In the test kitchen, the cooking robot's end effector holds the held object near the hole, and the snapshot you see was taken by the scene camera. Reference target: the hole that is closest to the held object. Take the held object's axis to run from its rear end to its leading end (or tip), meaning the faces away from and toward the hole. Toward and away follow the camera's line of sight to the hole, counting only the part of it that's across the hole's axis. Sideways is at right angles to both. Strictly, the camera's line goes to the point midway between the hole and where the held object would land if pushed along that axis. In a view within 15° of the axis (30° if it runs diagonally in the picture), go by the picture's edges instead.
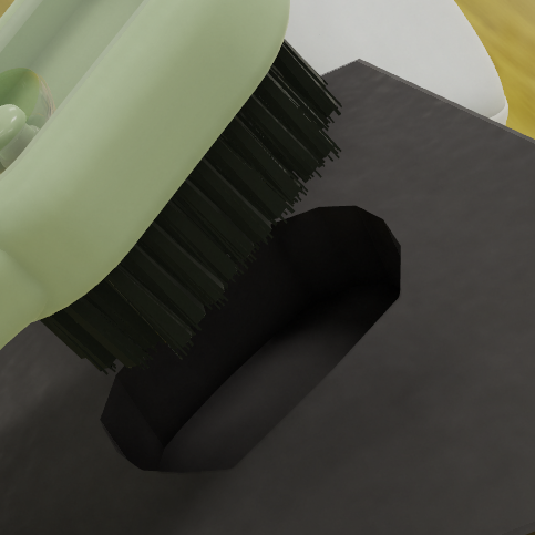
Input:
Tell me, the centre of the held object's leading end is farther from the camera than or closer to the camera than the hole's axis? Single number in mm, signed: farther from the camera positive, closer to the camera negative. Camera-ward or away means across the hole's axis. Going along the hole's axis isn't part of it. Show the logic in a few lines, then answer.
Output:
Leading end at (213,227), hole at (255,335)
Gap along the axis ≈ 27.7 mm
Pushed straight in, it lands at (277,341)
Its miss has a component of 15.9 px closer to the camera
Scale that way ≈ 4.45 px/mm
Offset = 15.9 / 4.45 = 3.6 mm
Answer: -3.6
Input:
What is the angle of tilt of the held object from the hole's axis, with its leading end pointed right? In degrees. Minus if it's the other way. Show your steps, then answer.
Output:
Leading end at (213,227)
30 mm back along its center line: (90,103)
If it were straight, that would be at (135,85)
The difference has a component of 48.3 px left
At about 7.19 px/mm, that's 48.3 / 7.19 = 6.7 mm
Its rear end leans asin(6.7 / 30) = 13° that way, so its leading end points right
Answer: 13
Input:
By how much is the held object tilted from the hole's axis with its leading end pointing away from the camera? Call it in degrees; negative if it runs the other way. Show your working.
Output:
If it were straight, the held object would be seen about 49° from end-on
It's seen about 55° from end-on
Its rear end leans 55 - 49 = 6° farther from the camera, so its leading end points closer to the camera
Answer: -6
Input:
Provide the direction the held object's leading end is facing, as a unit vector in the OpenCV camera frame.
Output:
[0.58, 0.56, 0.59]
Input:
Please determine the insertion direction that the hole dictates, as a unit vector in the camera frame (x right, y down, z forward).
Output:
[0.36, 0.64, 0.68]
